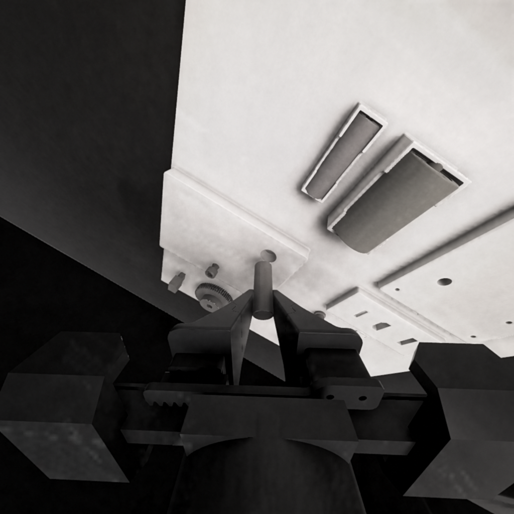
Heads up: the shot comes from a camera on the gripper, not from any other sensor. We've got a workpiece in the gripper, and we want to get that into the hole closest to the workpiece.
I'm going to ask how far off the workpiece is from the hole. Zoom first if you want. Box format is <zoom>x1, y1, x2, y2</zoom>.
<zoom>210, 220, 330, 340</zoom>
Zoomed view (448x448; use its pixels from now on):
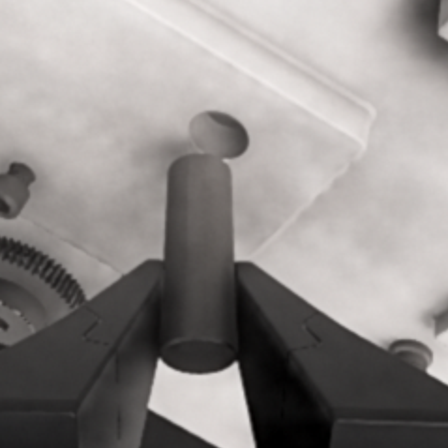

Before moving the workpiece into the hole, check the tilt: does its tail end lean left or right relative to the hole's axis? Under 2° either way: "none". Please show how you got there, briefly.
Leading end at (199, 173)
30 mm back along its center line: (198, 276)
If it were straight, that would be at (159, 265)
The difference has a component of 40.3 px right
At about 4.56 px/mm, that's 40.3 / 4.56 = 8.8 mm
Its tail end leans asin(8.8 / 30) = 17° that way, so its leading end points left
Final answer: right

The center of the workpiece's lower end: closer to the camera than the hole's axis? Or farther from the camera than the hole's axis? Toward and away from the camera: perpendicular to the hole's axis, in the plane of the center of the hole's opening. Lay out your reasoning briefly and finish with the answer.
Leading end at (199, 173), hole at (217, 136)
Gap along the axis ≈ 17.3 mm
Pushed straight in, it lands at (218, 129)
Its miss has a component of 6.4 px closer to the camera
Scale that way ≈ 2.69 px/mm
Offset = 6.4 / 2.69 = 2.4 mm
Final answer: closer

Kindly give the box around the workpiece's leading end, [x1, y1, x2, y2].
[167, 151, 231, 193]

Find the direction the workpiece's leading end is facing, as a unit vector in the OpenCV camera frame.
[0.03, -0.72, 0.69]
